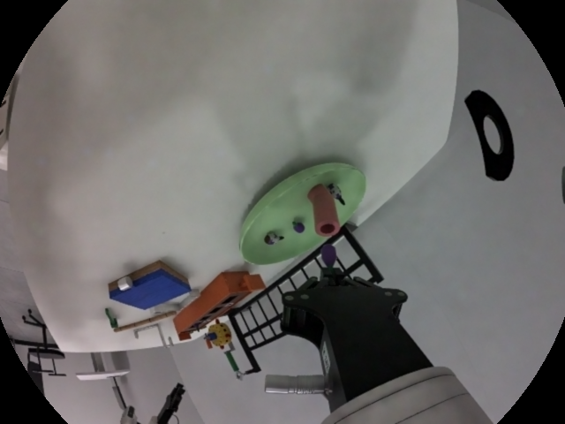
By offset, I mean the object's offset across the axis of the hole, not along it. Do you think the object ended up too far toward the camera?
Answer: Yes

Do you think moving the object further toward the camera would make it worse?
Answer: Yes

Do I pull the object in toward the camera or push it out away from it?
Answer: Push it out away from the camera, 5.4 mm.

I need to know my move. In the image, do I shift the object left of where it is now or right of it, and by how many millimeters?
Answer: Right of it, 2.1 mm

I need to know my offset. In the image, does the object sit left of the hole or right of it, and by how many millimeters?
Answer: Left of it, 2.1 mm

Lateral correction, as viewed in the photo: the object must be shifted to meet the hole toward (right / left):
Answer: Right
